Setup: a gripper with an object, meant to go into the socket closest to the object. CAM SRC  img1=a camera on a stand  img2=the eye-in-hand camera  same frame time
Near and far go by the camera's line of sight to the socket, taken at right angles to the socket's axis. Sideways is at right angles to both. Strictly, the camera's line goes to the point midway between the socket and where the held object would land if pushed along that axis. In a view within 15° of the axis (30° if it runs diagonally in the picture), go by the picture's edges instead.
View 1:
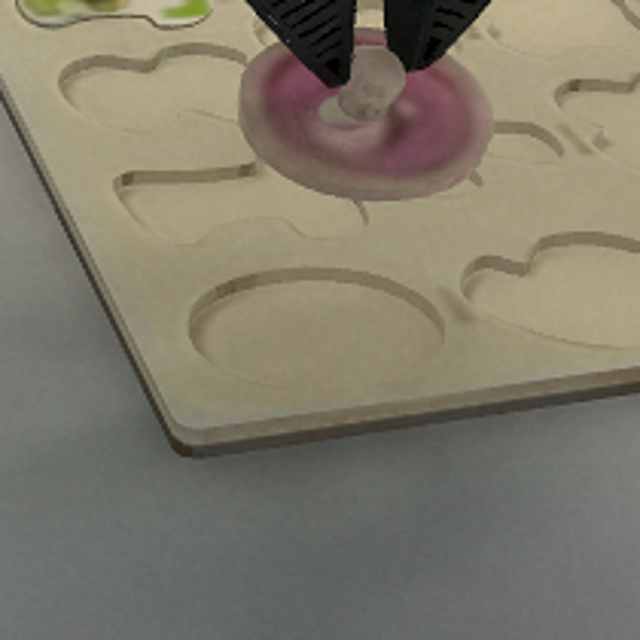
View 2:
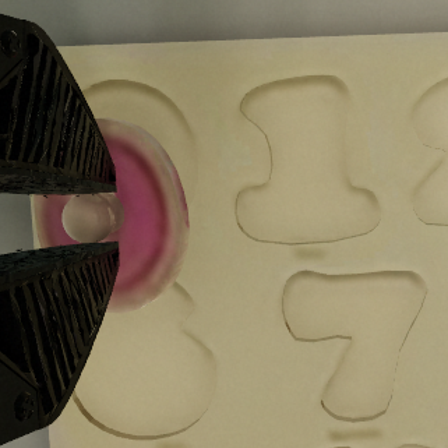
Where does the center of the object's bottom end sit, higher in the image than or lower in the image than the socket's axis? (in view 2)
Lower
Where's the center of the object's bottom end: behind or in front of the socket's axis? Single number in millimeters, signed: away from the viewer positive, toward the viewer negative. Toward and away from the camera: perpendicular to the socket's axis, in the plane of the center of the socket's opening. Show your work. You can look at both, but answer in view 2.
View 2: leading end at (111, 214), socket at (123, 164)
View 1: leading end at (366, 120), socket at (317, 325)
Let g be the gap along the axis, d the offset away from view 2's camera, and s the offset downward in view 2
s ≈ 10.8 mm
In view 2 it looks 5.9 mm out along the axis: 0.31 g + 0.95 d - 0.07 s = 5.9
In view 1 it looks 35.8 mm out along the axis: 0.85 g - 0.4 d + 0.34 s = 35.8
Solving: g = 35.6 mm, d = -4.6 mm
Final answer: -4.6
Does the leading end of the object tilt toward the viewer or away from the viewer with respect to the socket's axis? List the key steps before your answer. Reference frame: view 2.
If it were straight, the object would be seen about 20° from end-on
It's seen about 38° from end-on
Its back end leans 38 - 20 = 18° away from the viewer, so its leading end points toward the viewer
Final answer: Toward
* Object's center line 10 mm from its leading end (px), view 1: (379, 77)
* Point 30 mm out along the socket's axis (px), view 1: (330, 174)
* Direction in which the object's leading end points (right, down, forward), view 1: [-0.26, 0.65, 0.71]
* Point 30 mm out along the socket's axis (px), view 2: (83, 175)
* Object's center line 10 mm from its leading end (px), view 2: (83, 222)
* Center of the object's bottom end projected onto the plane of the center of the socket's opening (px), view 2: (154, 195)
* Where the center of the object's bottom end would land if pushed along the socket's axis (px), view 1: (349, 297)
